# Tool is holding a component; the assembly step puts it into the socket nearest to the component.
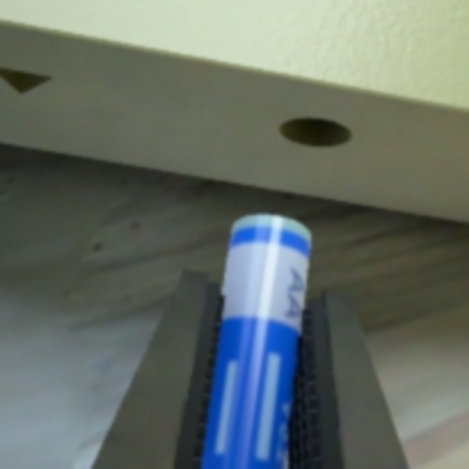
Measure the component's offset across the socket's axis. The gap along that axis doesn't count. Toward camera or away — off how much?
16.2 mm toward the camera.
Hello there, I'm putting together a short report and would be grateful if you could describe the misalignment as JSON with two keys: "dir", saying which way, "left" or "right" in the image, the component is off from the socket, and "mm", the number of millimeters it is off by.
{"dir": "left", "mm": 6.2}
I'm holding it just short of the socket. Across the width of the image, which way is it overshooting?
To the left.
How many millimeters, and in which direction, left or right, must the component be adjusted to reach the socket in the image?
6.2 mm, right
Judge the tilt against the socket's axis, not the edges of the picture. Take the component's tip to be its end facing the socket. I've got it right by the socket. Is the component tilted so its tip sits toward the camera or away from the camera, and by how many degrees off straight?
Tip away from the camera, 5.4°
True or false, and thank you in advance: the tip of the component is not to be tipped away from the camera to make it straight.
True
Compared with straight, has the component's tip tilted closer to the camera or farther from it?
Farther from the camera.
